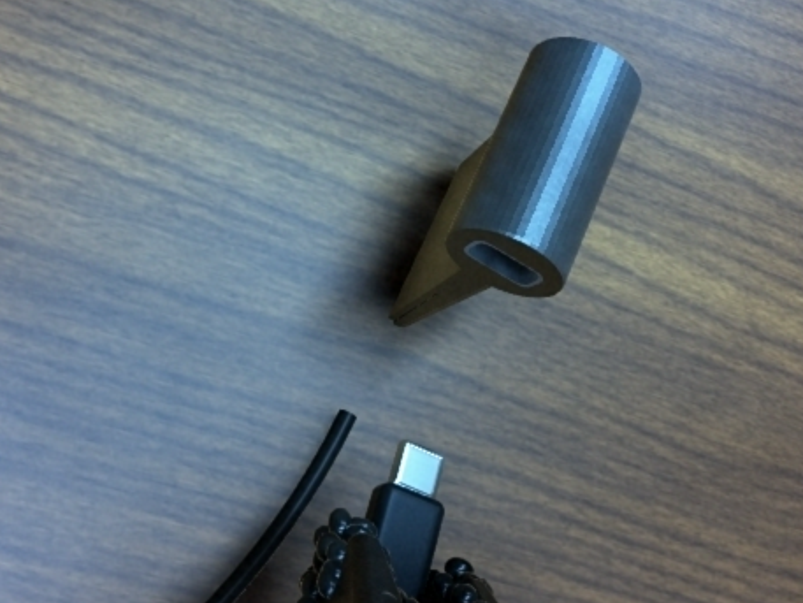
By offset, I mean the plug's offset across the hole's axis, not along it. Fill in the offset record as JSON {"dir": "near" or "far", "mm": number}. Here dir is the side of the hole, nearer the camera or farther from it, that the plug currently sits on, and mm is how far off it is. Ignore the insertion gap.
{"dir": "far", "mm": 1.8}
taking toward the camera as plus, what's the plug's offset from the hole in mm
-1.8 mm
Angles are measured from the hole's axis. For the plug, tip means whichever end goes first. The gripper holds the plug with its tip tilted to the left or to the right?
The tip is tilted to the left.
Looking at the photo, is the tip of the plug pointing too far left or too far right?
It's pointing too far left.
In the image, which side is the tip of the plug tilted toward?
Left
